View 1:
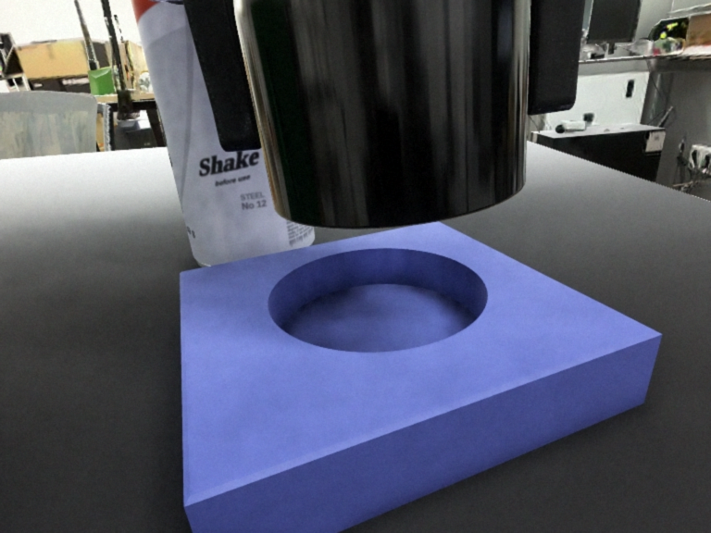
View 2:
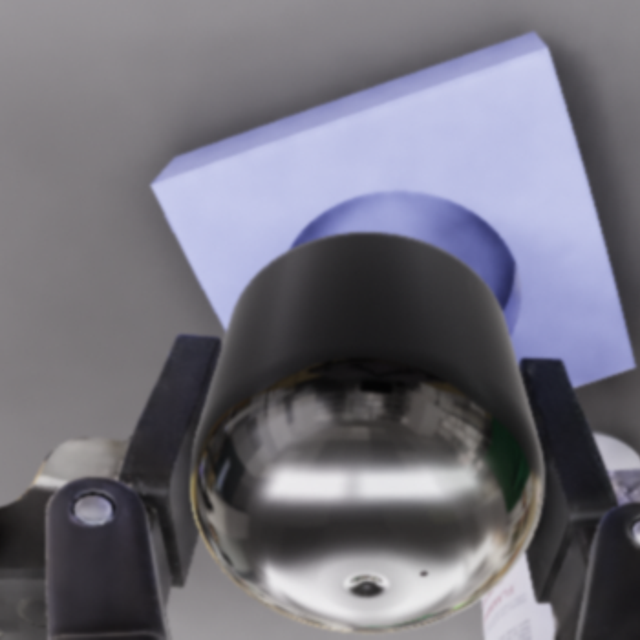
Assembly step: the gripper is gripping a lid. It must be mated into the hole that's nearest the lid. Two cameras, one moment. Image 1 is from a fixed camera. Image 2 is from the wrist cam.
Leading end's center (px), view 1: (395, 187)
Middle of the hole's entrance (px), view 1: (375, 288)
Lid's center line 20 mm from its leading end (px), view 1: (386, 88)
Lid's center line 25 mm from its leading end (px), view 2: (366, 447)
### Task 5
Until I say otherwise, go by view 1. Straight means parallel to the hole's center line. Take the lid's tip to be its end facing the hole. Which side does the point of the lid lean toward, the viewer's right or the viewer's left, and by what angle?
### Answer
The viewer's right, 3°
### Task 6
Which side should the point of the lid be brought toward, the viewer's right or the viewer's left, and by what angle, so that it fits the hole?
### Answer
The viewer's left, 3°
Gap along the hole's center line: 27 mm
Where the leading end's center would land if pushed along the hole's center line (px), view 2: (375, 284)
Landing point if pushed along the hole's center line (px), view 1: (398, 295)
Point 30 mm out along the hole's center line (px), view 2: (395, 386)
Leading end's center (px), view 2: (367, 356)
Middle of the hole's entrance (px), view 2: (399, 302)
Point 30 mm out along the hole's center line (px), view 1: (369, 170)
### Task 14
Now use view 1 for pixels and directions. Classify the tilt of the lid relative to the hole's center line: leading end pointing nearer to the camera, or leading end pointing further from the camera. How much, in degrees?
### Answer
0°
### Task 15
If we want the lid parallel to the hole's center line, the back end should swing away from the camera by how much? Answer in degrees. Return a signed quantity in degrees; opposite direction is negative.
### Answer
0
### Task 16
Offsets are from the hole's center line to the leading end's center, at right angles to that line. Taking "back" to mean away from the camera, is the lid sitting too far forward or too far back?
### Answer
too far forward
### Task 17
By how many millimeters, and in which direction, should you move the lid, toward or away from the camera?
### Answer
4 mm away from the camera
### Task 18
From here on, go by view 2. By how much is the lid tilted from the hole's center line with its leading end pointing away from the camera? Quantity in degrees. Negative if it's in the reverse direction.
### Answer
0
